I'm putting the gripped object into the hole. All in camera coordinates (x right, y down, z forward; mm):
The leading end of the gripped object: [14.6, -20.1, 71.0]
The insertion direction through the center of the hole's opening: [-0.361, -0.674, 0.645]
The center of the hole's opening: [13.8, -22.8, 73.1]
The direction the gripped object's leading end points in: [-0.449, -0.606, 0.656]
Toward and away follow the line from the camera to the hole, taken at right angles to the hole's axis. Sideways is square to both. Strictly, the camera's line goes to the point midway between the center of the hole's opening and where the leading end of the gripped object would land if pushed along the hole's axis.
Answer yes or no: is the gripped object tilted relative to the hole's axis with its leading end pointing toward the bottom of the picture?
yes
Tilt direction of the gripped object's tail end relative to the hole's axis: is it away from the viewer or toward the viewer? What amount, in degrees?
away, 2°
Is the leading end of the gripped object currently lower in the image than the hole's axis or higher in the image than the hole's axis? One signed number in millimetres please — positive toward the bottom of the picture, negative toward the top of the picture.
0.6
